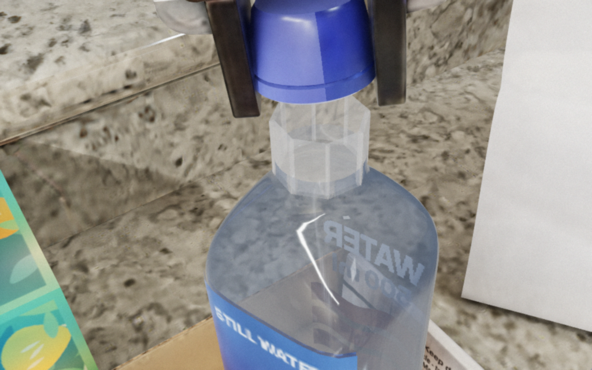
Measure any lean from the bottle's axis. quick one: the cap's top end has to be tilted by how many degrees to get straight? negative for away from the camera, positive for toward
+8°
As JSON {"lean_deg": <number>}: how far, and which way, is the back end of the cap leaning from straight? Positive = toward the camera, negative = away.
{"lean_deg": -8}
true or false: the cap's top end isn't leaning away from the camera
false
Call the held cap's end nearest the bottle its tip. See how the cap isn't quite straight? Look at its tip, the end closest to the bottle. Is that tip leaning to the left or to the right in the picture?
Right
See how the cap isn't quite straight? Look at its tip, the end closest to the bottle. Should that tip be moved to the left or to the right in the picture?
Left
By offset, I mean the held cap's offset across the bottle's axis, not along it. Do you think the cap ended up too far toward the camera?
No
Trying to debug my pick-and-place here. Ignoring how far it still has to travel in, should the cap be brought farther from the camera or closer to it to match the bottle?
Closer
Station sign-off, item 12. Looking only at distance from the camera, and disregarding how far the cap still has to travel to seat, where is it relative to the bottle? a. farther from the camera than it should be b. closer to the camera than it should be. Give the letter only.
a
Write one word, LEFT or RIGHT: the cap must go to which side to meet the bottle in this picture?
RIGHT
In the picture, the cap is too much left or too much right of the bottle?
Too much left
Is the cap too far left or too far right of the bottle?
left
